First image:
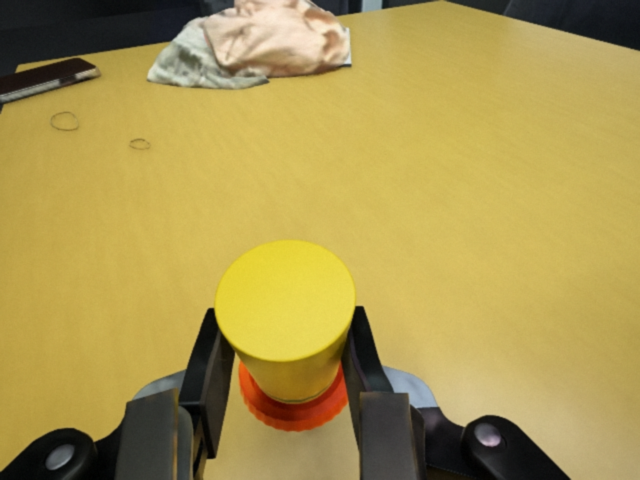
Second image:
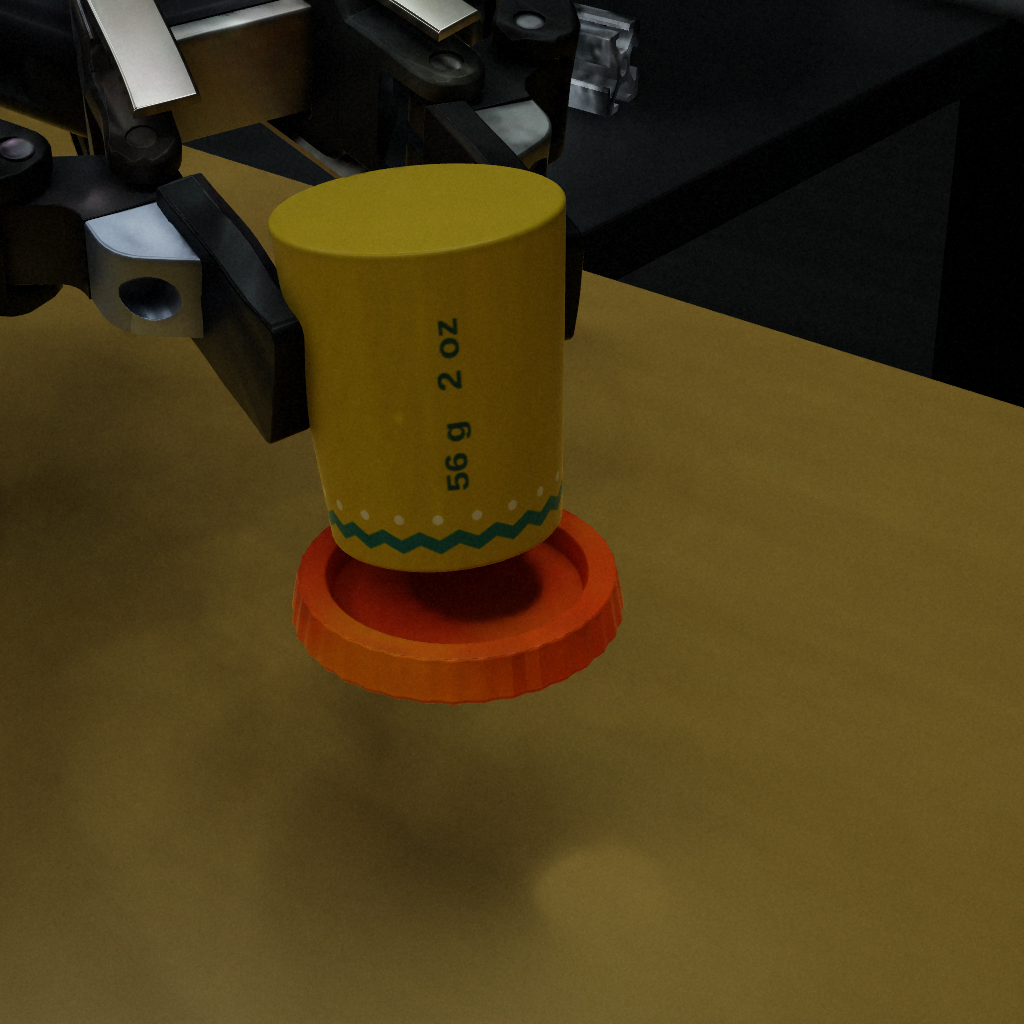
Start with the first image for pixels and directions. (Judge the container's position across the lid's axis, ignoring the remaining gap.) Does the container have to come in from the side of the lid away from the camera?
No
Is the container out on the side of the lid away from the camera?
No
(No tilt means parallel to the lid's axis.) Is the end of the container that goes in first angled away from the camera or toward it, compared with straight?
away
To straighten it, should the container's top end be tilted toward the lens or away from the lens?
Away from the lens, 7 degrees.
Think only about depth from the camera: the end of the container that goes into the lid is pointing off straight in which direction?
Away from the camera
